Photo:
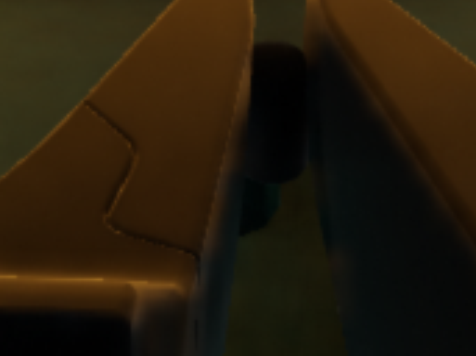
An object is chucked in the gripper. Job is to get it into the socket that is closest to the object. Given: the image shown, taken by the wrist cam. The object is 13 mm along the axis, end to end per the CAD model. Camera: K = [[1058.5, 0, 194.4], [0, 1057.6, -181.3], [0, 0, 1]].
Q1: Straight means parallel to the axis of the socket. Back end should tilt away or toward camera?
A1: toward
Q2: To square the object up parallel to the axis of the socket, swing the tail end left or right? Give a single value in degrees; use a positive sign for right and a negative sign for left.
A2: -1
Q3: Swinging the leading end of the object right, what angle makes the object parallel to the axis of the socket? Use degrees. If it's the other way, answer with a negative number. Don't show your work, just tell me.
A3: 1
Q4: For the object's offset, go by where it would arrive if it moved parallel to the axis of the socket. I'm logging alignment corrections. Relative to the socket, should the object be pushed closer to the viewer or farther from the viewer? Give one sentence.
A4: It should be pushed farther from the viewer.
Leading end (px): x=271, y=162
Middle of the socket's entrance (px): x=222, y=192
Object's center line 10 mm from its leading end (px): x=273, y=81
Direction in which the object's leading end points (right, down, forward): [0.00, 0.94, 0.35]
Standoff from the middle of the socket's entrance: 7.0 mm
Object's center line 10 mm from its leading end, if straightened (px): x=272, y=87
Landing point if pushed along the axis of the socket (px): x=270, y=210
